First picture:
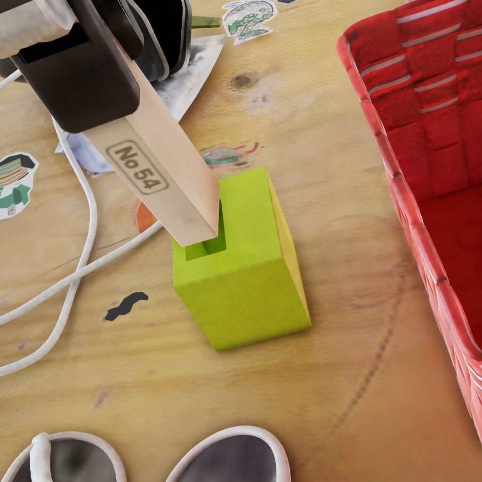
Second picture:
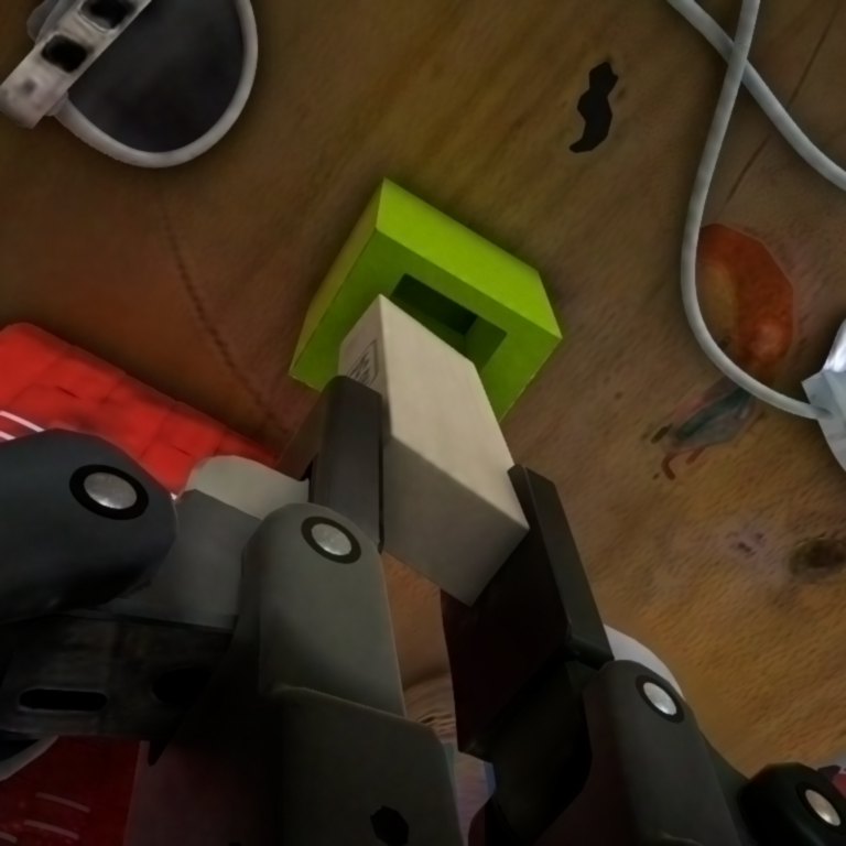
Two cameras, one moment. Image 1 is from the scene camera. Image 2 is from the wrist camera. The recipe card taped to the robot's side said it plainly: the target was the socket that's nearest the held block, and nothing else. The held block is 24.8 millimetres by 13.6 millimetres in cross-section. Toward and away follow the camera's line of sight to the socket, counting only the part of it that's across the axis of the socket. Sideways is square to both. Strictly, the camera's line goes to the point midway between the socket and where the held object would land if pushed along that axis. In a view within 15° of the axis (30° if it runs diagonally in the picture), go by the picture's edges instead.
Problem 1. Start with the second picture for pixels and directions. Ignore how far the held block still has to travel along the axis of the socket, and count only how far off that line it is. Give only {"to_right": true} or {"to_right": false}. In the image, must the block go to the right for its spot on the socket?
{"to_right": true}
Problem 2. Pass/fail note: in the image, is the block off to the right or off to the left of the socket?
Off to the left
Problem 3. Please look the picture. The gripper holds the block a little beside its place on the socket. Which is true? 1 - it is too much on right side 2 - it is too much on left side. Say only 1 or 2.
2
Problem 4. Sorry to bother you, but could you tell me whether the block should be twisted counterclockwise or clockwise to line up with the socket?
Counterclockwise
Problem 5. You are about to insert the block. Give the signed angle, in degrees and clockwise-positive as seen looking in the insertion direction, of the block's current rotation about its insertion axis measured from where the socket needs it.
+7°
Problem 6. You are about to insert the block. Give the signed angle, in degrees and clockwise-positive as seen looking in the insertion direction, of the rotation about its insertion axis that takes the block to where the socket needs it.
-7°
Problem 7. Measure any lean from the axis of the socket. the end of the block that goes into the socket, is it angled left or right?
left
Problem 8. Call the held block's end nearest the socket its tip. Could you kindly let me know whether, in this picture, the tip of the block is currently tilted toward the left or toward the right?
The tip is tilted toward the left.
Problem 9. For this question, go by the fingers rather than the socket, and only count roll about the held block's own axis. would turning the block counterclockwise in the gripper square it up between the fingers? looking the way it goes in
yes
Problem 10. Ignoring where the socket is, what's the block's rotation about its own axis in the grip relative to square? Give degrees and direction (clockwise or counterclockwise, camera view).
7° clockwise
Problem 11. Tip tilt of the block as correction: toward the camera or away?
As correction, the tip should be tilted 7° toward the camera.
